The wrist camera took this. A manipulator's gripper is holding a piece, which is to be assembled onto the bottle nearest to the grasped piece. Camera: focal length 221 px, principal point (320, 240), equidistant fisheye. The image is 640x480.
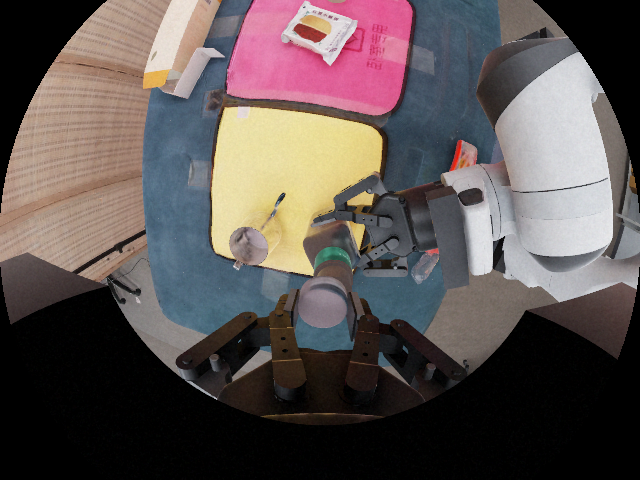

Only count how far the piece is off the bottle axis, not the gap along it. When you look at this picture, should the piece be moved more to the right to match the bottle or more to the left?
right

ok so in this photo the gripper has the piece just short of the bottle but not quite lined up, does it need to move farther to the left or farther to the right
farther to the right
